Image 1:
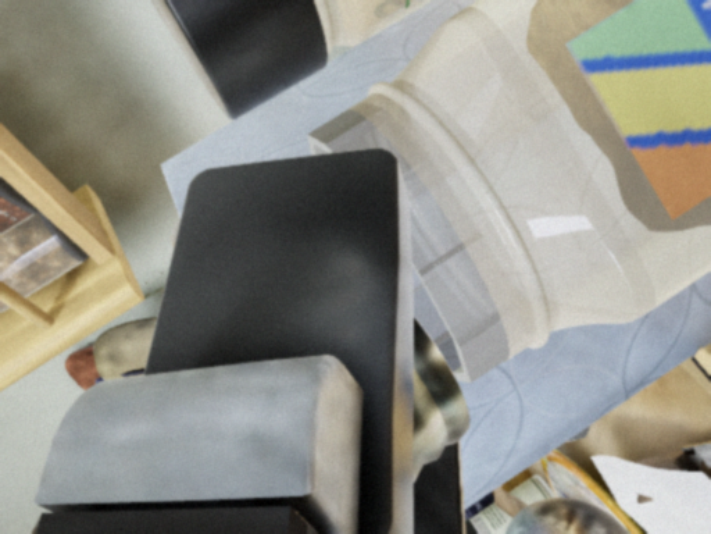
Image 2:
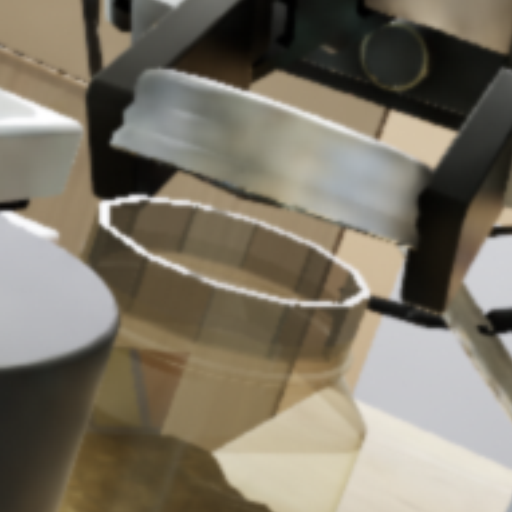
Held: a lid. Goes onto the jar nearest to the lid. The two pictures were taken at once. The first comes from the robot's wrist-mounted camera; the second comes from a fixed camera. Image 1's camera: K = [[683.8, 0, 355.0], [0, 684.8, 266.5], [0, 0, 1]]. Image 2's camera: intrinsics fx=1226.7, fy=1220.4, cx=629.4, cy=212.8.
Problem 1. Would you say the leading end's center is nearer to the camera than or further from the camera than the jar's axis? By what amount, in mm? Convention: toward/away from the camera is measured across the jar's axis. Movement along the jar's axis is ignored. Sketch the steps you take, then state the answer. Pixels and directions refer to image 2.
Image 2: leading end at (269, 200), jar at (238, 249)
Image 1: leading end at (344, 307), jar at (385, 261)
Let g be the gap along the axis, d the offset away from image 2's camera, and s the offset to the right in image 2
s ≈ 1.7 mm
In image 2 it looks 7.8 mm out along the axis: 0.96 g + 0.27 d = 7.8
In image 1 it looks 2.2 mm across the axis (down is positive): 0.59 d + 0.81 s = 2.2
Solving: g = 7.7 mm, d = 1.4 mm
So: further, 1.4 mm
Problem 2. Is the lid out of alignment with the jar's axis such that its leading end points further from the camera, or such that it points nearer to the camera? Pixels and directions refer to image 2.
nearer
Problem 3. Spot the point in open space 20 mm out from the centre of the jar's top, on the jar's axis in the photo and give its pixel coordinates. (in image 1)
(255, 343)
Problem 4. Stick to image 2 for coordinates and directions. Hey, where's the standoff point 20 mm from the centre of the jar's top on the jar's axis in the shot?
(286, 116)
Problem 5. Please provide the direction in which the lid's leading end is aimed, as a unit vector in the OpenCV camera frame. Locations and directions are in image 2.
[-0.32, 0.94, -0.10]
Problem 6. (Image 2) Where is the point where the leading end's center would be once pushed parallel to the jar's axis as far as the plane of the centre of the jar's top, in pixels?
(251, 250)
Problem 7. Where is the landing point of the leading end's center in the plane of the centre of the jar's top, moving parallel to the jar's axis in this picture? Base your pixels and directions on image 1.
(394, 275)
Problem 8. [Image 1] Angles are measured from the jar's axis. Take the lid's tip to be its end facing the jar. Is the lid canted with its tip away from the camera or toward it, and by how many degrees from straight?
Tip away from the camera, 11°
